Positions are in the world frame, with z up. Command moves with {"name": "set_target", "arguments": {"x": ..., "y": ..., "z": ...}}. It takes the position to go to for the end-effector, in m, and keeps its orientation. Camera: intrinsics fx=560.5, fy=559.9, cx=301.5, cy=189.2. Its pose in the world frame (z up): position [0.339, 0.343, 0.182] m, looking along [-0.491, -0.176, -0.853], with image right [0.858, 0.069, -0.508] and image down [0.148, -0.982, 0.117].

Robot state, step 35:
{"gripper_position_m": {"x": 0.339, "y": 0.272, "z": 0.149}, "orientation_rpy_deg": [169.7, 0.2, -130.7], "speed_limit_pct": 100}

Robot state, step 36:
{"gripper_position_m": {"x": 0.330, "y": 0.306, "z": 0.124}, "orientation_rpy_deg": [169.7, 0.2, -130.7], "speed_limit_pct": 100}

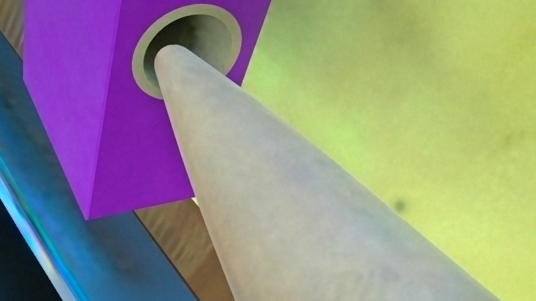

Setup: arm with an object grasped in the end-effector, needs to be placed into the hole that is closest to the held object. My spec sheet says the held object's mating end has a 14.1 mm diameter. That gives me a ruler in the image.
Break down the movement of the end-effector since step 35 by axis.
{"x": -0.009, "y": 0.034, "z": -0.025}
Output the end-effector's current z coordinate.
0.124 m
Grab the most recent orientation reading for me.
[169.7, 0.2, -130.7]
